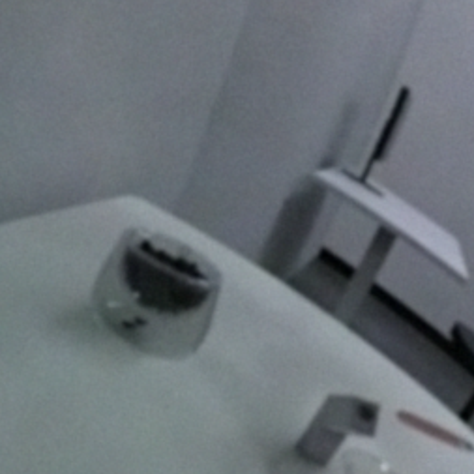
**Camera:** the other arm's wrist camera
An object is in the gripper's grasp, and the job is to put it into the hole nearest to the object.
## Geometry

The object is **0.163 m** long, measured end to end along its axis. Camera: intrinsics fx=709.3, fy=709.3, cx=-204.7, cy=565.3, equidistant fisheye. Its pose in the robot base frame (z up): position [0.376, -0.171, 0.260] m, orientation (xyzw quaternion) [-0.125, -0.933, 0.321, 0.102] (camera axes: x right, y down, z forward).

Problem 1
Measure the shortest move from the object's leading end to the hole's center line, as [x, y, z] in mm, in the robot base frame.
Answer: [6.2, -2.4, -2.6]

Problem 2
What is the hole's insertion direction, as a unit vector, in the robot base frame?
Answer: [-0.50, -0.66, -0.57]

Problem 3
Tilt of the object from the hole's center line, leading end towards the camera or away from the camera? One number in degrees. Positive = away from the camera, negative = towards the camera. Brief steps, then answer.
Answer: Leading end at (398, 414)
50 mm back along its center line: (448, 439)
If it were straight, that would be at (439, 418)
The difference has a component of 12.2 px away from the camera
At about 1.06 px/mm, that's 12.2 / 1.06 = 11.5 mm
Its tail end leans asin(11.5 / 50) = 13° that way, so its leading end points towards the camera
Answer: -13

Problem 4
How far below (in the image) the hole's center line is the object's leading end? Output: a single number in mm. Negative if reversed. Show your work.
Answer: Leading end at (398, 414), hole at (365, 412)
Gap along the axis ≈ 35.4 mm
Pushed straight in, it lands at (373, 412)
Its miss has a component of 1.1 px up in the image
Scale that way ≈ 1.36 px/mm
Offset = 1.1 / 1.36 = 0.8 mm
Answer: -0.8

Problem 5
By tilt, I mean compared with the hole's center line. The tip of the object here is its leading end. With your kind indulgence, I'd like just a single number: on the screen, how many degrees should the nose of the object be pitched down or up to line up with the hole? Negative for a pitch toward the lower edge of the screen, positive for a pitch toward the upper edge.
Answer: -15°

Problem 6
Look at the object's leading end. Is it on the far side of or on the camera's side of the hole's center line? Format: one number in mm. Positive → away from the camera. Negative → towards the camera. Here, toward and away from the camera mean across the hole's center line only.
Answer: +7.0

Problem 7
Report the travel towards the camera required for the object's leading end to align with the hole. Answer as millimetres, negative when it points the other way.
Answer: +7.0
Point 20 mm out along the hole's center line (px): (379, 414)
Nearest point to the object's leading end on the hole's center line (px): (391, 415)
